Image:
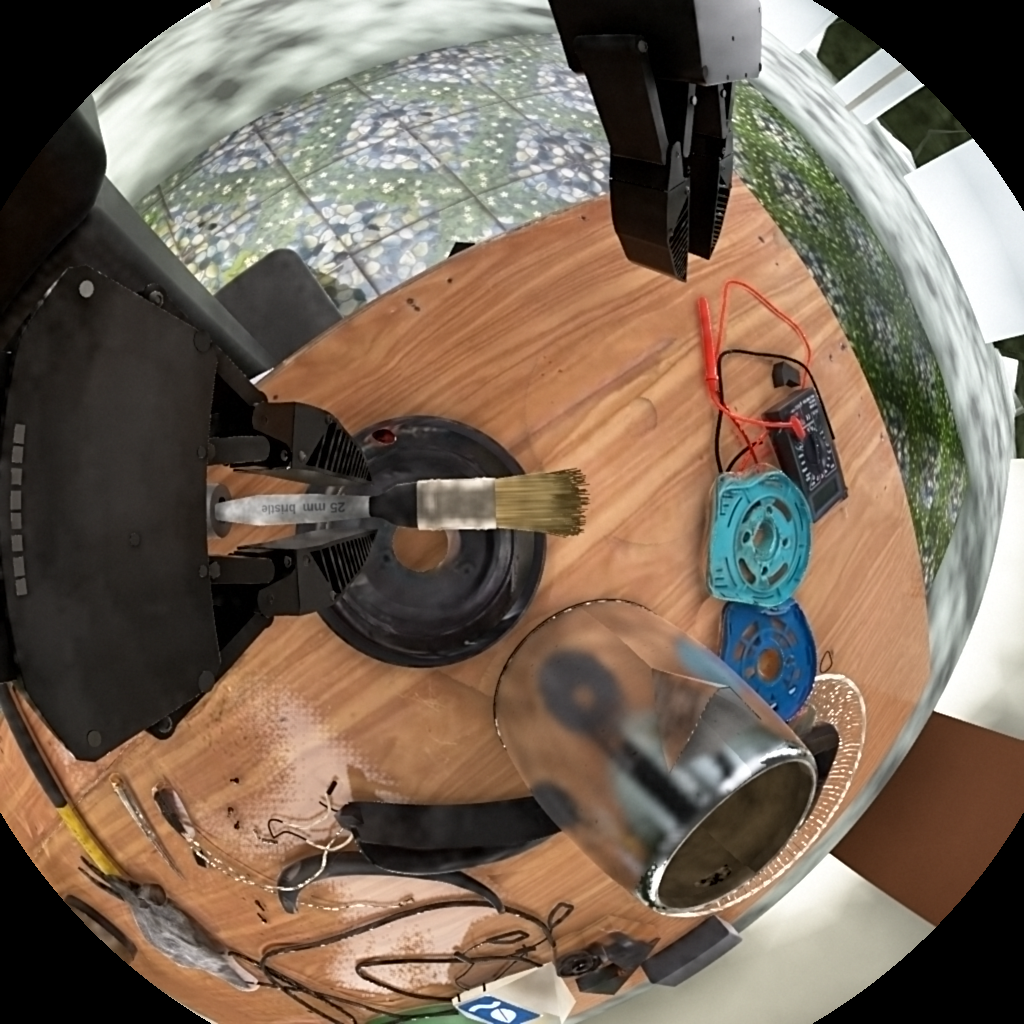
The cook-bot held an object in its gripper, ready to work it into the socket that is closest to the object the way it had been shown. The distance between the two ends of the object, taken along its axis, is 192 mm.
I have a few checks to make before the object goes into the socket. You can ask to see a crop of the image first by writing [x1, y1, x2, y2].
[150, 470, 280, 600]
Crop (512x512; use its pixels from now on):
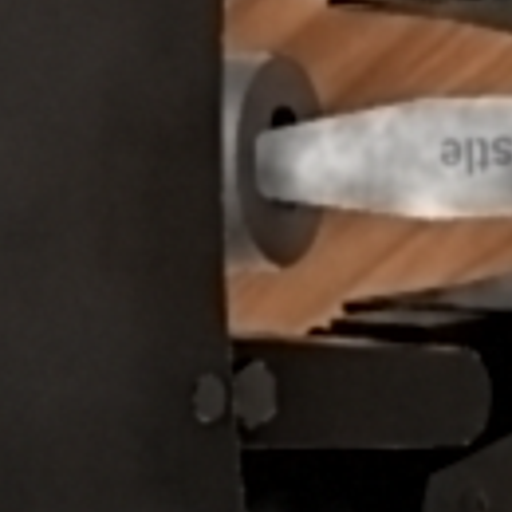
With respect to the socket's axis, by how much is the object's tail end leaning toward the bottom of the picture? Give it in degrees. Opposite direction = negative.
-1
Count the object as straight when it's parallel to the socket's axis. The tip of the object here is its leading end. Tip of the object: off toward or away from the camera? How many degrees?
Away, 14°
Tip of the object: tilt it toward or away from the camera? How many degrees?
Toward, 14°
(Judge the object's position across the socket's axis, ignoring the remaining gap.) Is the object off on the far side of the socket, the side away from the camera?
No
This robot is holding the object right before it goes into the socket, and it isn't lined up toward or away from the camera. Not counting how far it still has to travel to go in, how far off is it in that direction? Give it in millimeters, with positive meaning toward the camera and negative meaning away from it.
+7 mm
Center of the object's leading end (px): (269, 164)
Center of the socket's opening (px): (284, 161)
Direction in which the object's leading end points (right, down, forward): [-1.00, 0.02, 0.03]
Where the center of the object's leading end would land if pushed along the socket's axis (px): (261, 164)
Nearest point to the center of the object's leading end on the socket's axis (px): (292, 160)
